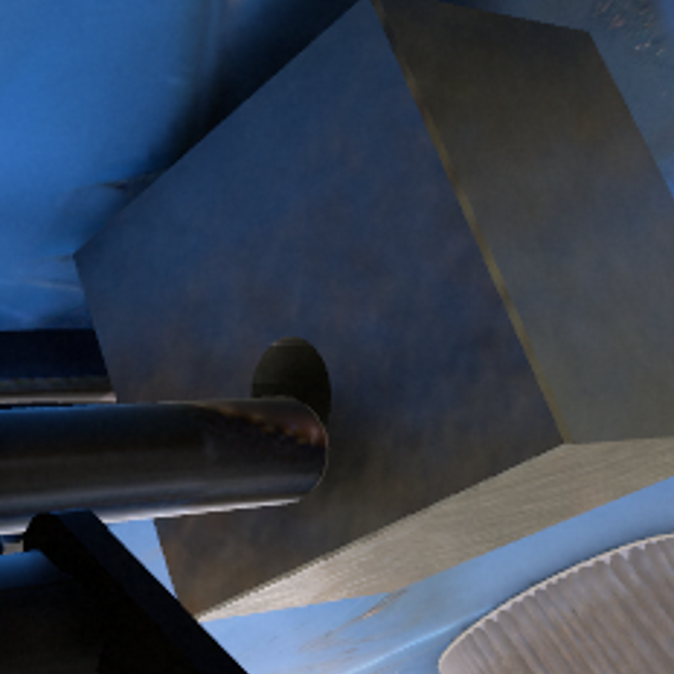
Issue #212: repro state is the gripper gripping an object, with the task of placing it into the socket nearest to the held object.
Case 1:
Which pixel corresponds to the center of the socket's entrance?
(289, 393)
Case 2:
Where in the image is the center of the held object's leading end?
(297, 448)
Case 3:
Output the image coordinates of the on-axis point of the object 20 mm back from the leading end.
(151, 457)
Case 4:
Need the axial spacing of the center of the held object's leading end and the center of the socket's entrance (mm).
2.4
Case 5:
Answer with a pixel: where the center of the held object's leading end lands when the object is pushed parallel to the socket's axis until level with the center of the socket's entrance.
(313, 447)
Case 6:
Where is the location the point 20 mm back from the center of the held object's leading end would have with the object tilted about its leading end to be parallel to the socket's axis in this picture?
(151, 459)
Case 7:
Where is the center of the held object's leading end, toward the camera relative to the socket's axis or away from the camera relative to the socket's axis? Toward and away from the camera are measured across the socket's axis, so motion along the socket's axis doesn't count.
toward
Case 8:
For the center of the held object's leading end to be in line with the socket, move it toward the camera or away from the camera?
away
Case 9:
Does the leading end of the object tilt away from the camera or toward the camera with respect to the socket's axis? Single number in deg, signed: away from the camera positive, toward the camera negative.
0
